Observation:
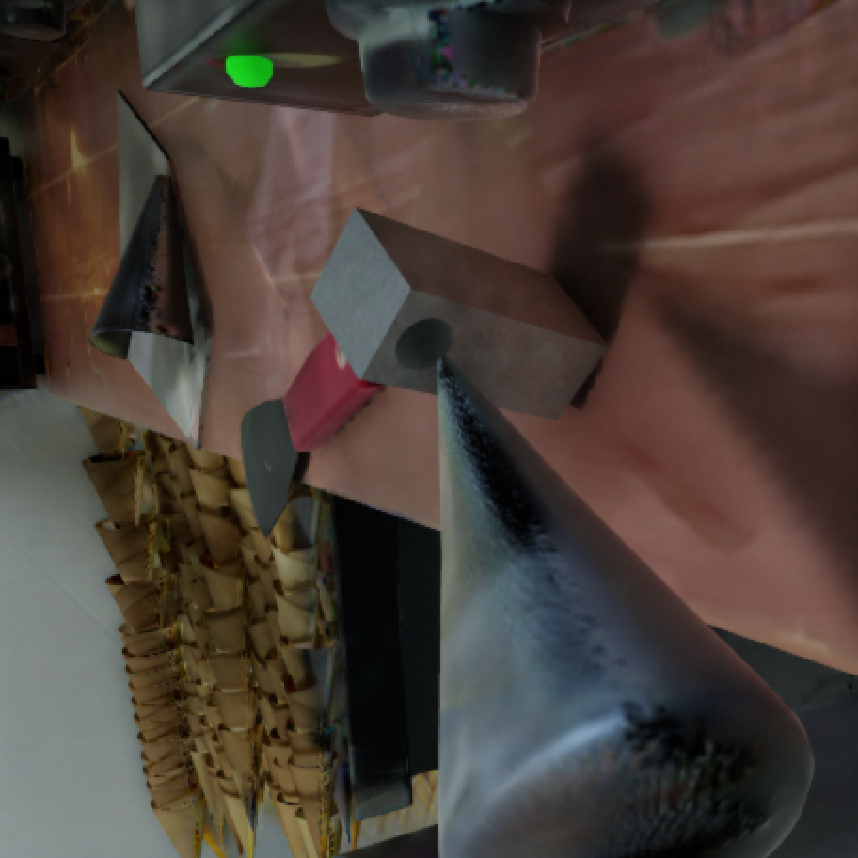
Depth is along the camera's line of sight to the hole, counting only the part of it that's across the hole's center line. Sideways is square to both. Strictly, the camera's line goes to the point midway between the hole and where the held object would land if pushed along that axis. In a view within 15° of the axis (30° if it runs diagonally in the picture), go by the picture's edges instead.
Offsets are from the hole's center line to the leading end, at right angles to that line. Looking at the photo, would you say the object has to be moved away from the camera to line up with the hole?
No
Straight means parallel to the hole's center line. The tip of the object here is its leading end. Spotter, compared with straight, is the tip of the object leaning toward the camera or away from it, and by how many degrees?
Away from the camera, 10°
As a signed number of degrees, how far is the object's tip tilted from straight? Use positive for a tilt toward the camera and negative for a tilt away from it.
-10°
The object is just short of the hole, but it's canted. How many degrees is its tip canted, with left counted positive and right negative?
-7°
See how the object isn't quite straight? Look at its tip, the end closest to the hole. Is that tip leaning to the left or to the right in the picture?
Right
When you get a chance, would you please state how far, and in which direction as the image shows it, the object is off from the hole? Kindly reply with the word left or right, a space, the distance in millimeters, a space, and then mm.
right 2.0 mm
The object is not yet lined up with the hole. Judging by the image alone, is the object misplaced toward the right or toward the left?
Toward the right
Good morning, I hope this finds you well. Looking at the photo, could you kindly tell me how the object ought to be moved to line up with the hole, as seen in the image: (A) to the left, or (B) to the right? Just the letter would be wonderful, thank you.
A
